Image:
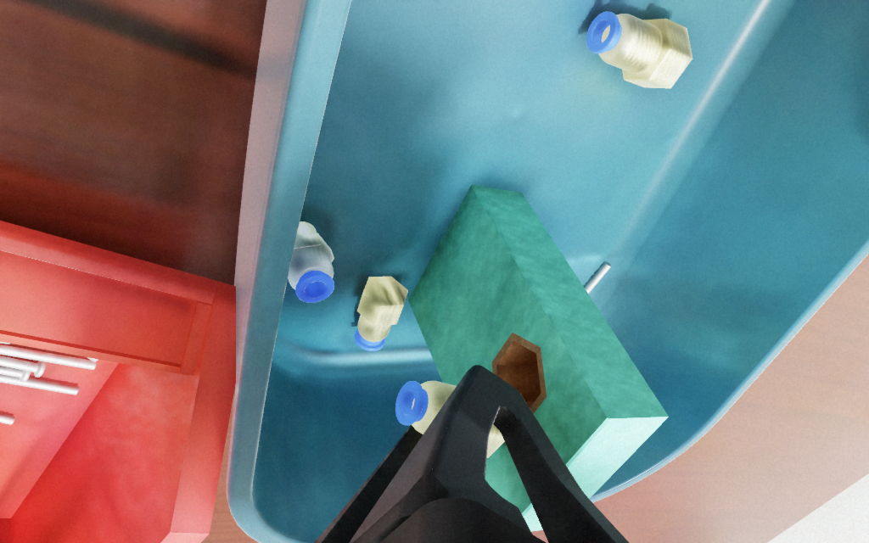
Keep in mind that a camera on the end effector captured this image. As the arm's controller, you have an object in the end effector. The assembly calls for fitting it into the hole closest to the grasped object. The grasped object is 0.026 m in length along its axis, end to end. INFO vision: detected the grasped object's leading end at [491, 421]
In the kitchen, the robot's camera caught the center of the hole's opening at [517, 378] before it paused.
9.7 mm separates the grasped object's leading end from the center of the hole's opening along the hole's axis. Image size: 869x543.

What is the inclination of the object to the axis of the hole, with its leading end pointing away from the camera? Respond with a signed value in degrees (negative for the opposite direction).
3
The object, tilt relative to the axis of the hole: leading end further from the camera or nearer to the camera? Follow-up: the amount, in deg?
Further, 3°
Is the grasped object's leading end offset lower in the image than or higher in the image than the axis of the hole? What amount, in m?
Lower, 0.011 m
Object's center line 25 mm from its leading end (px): [409, 403]
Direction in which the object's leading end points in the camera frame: [0.81, 0.28, 0.51]
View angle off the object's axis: 52°
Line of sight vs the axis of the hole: 52°
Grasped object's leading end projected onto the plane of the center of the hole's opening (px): [521, 420]
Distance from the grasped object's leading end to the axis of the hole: 0.011 m
